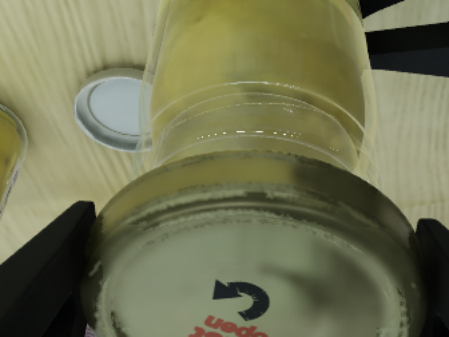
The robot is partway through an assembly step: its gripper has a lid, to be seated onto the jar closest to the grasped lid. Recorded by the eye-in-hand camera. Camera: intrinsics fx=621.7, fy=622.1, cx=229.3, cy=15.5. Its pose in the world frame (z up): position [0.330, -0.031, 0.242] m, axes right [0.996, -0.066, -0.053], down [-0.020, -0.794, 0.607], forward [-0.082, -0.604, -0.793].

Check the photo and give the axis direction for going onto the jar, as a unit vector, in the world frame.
[0.00, 0.00, -1.00]
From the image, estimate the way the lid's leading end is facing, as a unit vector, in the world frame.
[-0.01, -0.13, -0.99]
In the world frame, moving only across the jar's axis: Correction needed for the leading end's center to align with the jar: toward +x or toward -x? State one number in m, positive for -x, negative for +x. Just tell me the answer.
+0.0005
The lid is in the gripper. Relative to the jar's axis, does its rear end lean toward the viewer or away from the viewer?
toward
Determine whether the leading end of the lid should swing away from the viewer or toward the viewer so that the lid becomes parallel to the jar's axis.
toward
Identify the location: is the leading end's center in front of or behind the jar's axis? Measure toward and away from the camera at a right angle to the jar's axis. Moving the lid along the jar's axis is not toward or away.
in front
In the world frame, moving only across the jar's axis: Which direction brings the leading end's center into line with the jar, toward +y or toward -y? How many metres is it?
-y, 0.0101 m
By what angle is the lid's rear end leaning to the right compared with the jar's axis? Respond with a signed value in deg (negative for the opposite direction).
0
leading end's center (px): (252, 272)
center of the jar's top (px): (253, 214)
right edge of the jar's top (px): (380, 220)
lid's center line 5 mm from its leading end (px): (251, 299)
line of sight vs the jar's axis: 55°
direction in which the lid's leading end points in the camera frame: [0.05, -0.50, 0.86]
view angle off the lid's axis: 53°
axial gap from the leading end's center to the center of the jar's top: 0.0184 m
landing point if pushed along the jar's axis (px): (254, 183)
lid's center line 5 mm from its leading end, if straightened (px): (251, 301)
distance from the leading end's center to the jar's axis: 0.0101 m
